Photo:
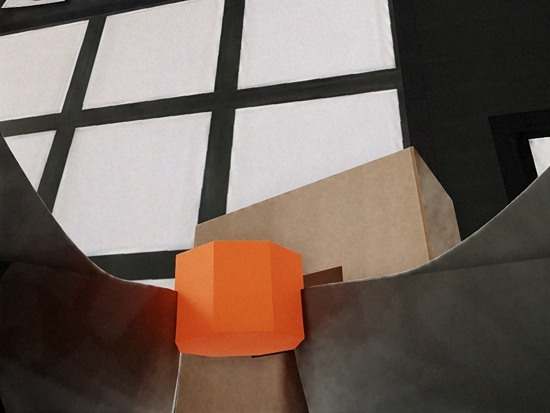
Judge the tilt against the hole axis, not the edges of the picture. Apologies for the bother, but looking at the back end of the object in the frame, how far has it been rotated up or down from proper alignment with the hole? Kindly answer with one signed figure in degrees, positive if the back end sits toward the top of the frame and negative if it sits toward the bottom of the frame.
-6°
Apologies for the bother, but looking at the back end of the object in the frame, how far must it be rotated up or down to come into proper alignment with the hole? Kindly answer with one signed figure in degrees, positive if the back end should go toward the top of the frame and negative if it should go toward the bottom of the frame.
+6°
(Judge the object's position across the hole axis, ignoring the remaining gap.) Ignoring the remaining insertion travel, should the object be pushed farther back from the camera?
Yes.
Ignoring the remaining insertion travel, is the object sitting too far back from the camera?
No.
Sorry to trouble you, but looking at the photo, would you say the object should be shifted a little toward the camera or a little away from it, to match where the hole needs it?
away
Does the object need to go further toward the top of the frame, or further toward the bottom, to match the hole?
Further toward the top
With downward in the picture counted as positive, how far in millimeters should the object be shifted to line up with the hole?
-2.0 mm
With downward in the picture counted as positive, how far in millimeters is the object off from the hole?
+2.0 mm
